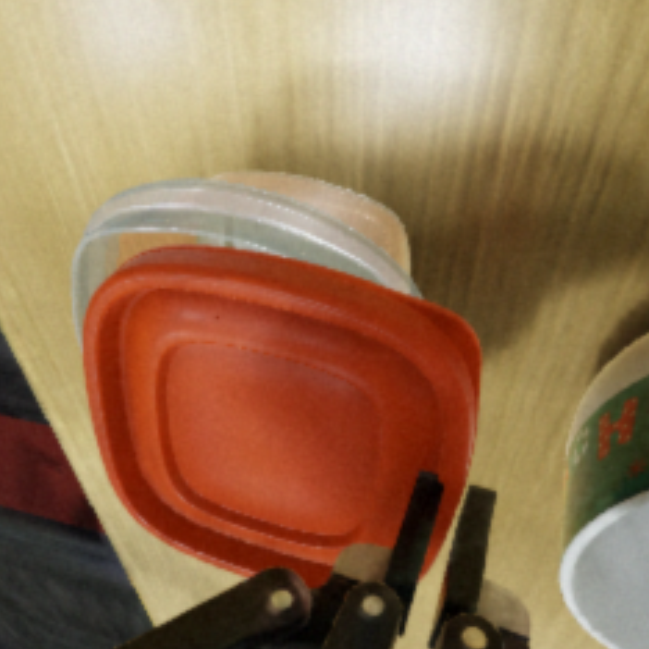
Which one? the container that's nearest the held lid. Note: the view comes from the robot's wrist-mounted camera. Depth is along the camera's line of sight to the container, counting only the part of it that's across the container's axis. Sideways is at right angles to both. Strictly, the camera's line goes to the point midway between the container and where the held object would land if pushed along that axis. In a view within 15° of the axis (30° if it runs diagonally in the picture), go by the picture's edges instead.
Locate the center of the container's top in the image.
[233, 391]
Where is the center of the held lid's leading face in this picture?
[280, 432]
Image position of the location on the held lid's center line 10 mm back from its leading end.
[267, 453]
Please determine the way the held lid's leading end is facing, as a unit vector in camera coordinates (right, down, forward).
[0.30, -0.54, 0.79]
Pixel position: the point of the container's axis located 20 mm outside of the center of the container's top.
[206, 437]
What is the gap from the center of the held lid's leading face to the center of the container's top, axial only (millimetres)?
12.2
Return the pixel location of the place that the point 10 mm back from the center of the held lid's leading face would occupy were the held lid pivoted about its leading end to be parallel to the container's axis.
[268, 457]
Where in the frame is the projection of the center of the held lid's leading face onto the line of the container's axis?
[217, 418]
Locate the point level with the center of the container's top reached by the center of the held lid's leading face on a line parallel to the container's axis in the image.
[293, 404]
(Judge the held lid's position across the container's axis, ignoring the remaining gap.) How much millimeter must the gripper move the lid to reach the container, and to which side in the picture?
18.5 mm to the left
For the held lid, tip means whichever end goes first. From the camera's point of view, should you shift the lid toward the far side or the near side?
The far side
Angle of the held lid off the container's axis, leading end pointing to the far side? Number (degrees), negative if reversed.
8
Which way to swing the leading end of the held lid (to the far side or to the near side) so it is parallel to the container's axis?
Near side
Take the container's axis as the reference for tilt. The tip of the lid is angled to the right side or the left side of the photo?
It is angled to the right side.
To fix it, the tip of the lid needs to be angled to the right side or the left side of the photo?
It needs to be angled to the left side.
